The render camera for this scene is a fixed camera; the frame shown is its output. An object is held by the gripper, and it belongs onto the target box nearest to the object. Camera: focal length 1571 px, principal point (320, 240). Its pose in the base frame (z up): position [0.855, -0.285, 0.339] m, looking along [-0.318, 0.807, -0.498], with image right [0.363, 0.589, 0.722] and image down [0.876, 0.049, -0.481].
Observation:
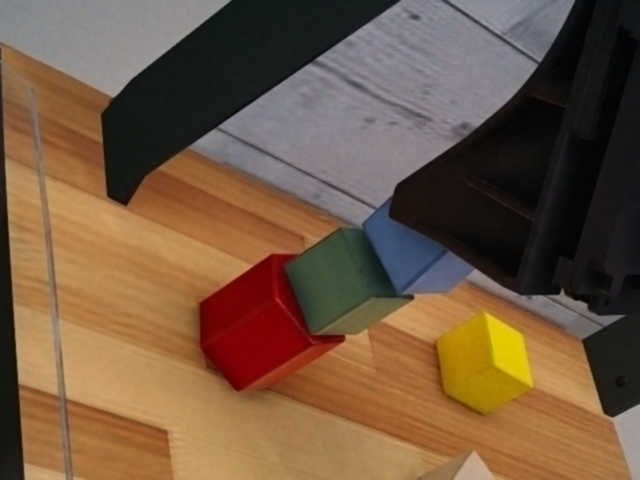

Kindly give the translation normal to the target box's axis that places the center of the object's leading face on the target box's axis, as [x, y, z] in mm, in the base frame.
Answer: [-2.6, -4.2, 0.0]
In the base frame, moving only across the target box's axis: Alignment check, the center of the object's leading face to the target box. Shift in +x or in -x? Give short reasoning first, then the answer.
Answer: Move down in the image ≈ -3.8 mm, along [0.94, 0.33, 0.00]
Move away from the camera ≈ -3.1 mm, along [-0.33, 0.94, 0.00]
x: -3.8 × 0.94 + -3.1 × -0.33 = -2.5 mm
Answer: -x
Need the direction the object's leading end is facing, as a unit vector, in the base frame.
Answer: [0.11, 0.12, -0.99]
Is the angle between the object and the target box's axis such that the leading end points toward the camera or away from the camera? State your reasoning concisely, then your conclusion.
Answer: If it were straight, the object would be seen about 62° from end-on
It's seen about 58° from end-on
Its tail end leans 62 - 58 = 4° toward the camera, so its leading end points away from the camera
Answer: Away
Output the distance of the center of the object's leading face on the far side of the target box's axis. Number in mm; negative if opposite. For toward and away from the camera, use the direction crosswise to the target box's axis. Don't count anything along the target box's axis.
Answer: +3.1
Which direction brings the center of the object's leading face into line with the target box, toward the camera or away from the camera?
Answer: Toward
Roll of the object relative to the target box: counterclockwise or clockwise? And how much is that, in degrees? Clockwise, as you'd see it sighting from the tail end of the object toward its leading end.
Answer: 2 deg clockwise
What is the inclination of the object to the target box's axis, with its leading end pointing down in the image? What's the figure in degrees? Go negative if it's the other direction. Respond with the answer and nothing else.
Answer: +8
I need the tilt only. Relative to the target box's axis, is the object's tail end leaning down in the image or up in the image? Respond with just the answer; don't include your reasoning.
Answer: Up
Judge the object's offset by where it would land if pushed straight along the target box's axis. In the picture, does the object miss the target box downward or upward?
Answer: It misses downward in the picture.
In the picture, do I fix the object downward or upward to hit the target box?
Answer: Fix it upward in the picture.
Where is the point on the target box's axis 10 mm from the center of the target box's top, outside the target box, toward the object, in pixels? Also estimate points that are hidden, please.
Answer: (400, 249)
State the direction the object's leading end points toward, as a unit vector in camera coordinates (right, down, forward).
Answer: [-0.60, 0.58, 0.55]
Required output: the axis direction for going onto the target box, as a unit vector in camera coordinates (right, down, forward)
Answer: [-0.72, 0.48, 0.50]
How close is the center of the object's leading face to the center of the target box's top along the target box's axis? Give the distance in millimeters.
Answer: 7.5 mm
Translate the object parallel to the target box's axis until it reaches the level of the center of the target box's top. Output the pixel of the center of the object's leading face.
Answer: (388, 269)
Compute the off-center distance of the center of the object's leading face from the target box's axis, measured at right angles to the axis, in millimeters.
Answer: 4.9
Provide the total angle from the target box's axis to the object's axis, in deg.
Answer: 9
